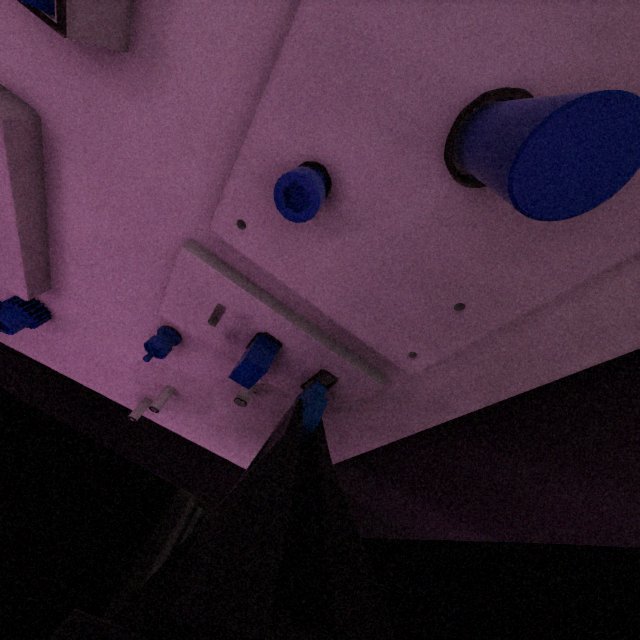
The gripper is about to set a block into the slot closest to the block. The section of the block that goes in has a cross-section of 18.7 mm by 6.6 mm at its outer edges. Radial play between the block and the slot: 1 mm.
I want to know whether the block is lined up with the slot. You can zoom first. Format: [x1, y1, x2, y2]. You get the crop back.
[260, 360, 360, 460]
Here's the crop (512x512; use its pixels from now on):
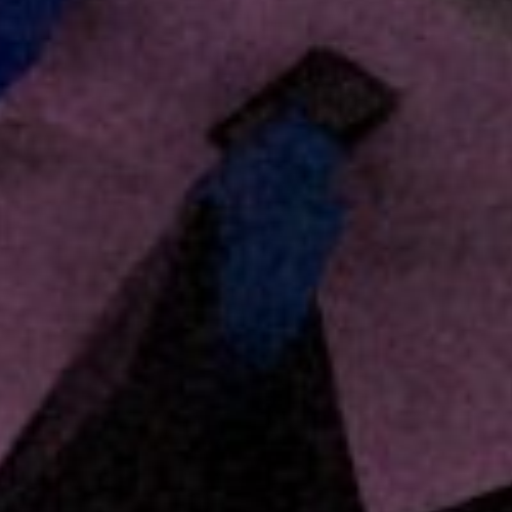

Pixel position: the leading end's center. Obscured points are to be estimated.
[263, 160]

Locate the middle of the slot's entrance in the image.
[301, 120]

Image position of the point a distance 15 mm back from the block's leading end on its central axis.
[232, 273]

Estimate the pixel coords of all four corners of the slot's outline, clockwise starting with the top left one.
[218, 138], [325, 57], [390, 100], [279, 177]

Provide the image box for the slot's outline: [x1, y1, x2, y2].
[218, 57, 390, 177]

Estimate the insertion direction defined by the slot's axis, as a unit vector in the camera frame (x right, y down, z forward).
[0.22, -0.60, 0.77]

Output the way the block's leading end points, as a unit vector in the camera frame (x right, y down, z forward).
[0.17, -0.50, 0.85]

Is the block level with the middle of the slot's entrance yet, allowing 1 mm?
no

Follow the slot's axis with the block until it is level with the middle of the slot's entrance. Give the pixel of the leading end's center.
[274, 121]

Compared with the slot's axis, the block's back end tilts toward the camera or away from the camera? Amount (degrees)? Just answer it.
8.2 degrees toward

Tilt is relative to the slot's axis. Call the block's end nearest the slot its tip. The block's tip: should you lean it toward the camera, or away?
toward

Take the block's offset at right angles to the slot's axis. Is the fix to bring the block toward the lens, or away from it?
Toward the lens, 1.6 mm.

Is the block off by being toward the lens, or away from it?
Away from the lens, 1.6 mm.

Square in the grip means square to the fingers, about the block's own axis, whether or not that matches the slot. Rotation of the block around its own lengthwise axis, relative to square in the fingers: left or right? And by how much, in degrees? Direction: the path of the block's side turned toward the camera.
1.1 degrees right
